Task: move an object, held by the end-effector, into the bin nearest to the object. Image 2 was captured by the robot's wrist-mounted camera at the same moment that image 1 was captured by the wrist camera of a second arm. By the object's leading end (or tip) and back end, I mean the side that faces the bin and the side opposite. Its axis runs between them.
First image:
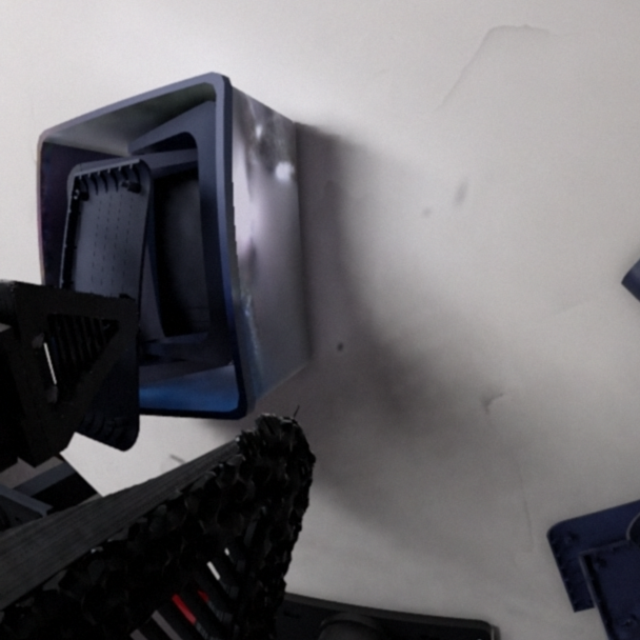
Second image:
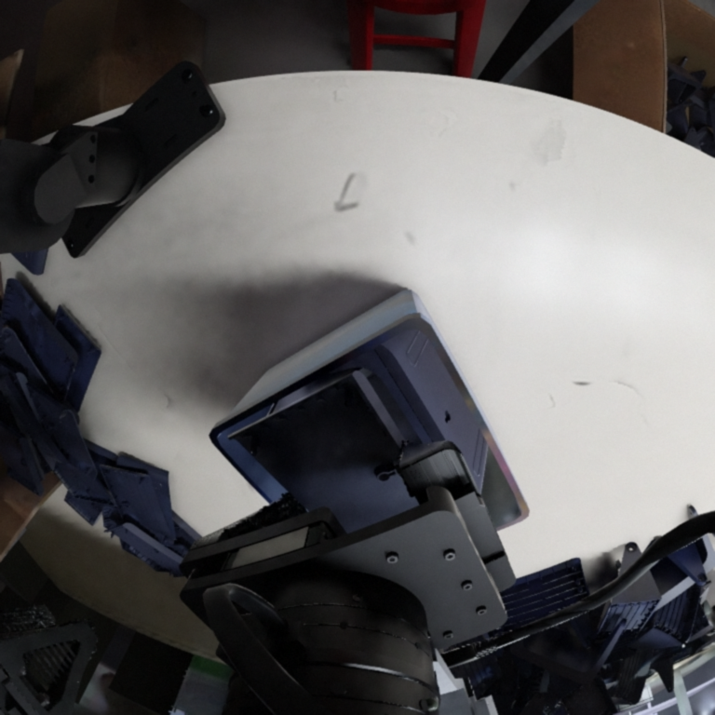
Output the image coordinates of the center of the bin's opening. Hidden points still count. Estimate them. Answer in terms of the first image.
(118, 258)
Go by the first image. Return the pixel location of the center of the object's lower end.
(102, 303)
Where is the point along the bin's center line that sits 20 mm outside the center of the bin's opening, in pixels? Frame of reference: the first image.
(93, 260)
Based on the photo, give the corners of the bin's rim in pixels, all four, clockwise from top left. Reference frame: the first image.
(41, 138), (219, 78), (243, 411), (63, 402)
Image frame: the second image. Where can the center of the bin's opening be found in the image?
(376, 485)
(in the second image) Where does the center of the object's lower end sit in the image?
(355, 479)
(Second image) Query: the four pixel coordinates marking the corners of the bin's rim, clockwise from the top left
(212, 435), (419, 322), (525, 515), (350, 571)
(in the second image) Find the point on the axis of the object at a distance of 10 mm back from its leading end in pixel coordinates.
(357, 492)
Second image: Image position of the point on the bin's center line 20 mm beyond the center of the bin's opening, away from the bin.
(374, 508)
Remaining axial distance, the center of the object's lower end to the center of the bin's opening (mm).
15 mm
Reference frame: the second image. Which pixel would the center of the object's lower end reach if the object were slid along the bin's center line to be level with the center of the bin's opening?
(358, 462)
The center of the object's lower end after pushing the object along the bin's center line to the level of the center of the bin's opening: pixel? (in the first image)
(122, 299)
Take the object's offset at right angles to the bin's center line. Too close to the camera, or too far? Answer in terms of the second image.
Too close.
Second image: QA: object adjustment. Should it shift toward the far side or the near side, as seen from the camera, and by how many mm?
Far side, 17 mm
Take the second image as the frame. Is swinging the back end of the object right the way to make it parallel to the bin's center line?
no
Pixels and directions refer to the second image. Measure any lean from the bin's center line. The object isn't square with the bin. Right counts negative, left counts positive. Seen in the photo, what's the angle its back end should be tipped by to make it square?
13°
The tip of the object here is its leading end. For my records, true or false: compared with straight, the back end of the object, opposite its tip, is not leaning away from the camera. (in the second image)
False
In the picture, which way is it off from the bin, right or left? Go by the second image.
left
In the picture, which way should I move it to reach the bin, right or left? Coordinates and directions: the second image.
right
